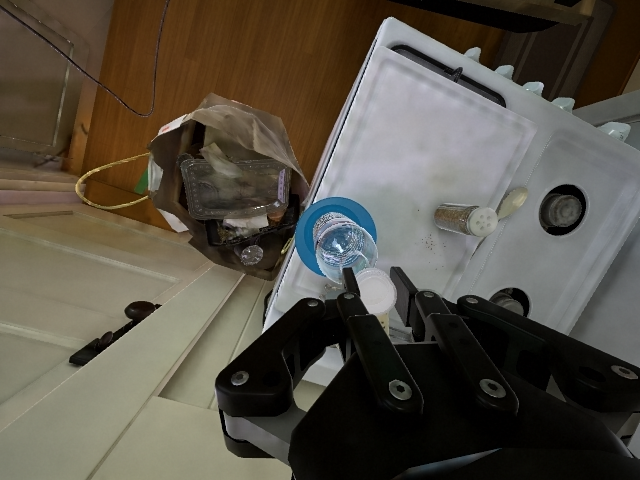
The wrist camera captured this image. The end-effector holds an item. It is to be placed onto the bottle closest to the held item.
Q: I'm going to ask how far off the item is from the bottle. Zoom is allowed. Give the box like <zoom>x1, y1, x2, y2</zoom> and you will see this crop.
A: <zoom>310, 230, 410, 330</zoom>
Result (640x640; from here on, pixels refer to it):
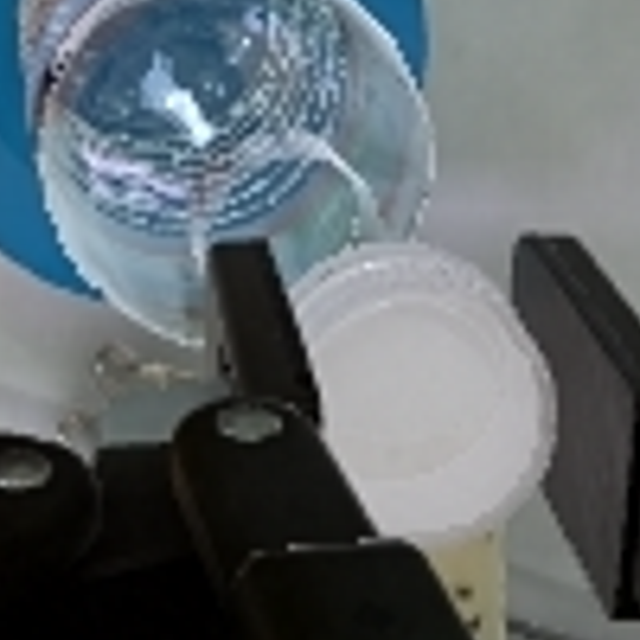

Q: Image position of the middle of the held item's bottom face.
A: [391, 372]

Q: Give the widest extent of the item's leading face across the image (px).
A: 271 px

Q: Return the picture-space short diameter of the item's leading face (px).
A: 256 px

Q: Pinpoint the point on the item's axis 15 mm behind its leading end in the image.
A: [421, 425]

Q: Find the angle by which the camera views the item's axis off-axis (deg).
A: 22°

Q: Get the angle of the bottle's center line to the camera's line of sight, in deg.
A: 21°

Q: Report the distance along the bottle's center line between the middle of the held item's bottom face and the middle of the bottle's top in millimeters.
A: 41.9 mm

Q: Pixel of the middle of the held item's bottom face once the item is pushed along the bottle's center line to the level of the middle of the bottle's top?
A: [305, 251]

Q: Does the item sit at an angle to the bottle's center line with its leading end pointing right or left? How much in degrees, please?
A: right, 4°
